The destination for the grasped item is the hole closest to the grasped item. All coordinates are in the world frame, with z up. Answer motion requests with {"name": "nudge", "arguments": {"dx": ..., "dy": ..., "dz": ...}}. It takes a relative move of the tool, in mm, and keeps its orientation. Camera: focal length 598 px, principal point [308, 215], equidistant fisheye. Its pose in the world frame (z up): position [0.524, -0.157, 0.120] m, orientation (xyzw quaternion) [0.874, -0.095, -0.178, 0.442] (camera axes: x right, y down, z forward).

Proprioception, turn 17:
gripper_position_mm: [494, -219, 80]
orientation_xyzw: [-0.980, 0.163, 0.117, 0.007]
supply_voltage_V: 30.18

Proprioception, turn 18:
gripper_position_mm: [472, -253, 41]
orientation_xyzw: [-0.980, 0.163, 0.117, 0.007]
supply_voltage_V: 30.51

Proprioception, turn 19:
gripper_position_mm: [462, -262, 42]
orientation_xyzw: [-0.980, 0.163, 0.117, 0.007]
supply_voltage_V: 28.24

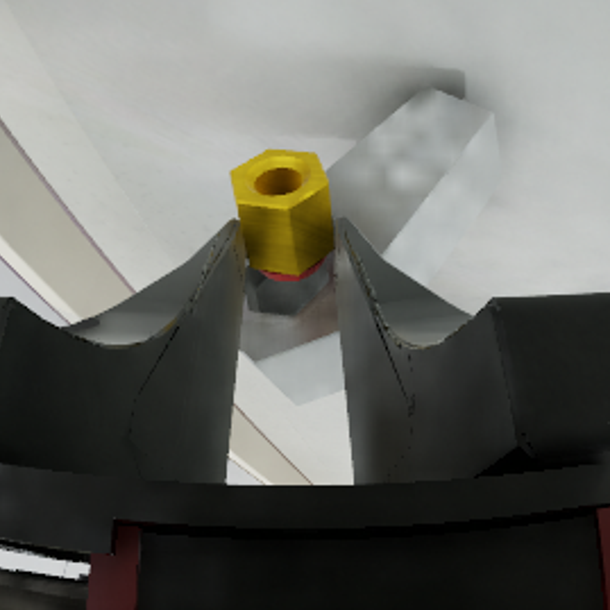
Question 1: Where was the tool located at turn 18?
[472, -253, 41]
